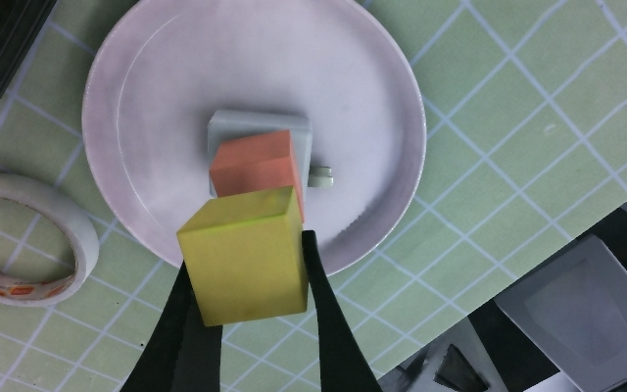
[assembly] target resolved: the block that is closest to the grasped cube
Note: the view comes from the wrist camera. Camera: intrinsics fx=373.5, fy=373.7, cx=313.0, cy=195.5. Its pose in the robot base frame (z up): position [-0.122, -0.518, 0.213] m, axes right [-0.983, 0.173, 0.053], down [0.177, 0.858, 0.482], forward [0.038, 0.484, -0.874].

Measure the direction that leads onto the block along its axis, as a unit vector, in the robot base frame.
[0.00, 0.00, -1.00]
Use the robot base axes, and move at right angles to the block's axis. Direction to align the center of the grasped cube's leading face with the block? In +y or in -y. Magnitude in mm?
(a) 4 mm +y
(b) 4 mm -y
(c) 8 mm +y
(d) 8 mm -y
b
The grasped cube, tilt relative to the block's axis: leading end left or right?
right
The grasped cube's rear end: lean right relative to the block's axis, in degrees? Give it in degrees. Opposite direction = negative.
-6
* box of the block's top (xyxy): [207, 155, 305, 237]
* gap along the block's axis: 22 mm
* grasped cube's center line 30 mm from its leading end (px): (246, 266)
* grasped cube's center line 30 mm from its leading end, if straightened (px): (254, 284)
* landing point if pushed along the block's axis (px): (264, 204)
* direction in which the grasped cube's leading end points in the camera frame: [0.02, -0.28, 0.96]
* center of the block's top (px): (258, 198)
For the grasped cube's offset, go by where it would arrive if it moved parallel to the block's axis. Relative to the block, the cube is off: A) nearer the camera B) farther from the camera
B
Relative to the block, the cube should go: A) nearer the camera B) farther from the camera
A
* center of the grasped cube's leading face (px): (260, 232)
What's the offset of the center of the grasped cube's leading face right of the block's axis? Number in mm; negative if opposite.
3
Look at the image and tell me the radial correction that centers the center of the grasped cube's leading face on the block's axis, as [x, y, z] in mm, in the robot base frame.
[1.6, -3.6, 0.0]
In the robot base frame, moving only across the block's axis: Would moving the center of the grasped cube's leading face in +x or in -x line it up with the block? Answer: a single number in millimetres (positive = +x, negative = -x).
2
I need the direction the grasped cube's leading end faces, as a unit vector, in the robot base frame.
[-0.03, 0.23, -0.97]
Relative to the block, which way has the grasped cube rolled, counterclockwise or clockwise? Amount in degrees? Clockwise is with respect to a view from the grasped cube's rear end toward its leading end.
0°
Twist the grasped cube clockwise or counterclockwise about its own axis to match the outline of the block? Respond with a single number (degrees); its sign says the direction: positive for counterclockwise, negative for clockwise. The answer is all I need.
0
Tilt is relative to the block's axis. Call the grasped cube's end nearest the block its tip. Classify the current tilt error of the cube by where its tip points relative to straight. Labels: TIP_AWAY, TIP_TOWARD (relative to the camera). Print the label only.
TIP_AWAY
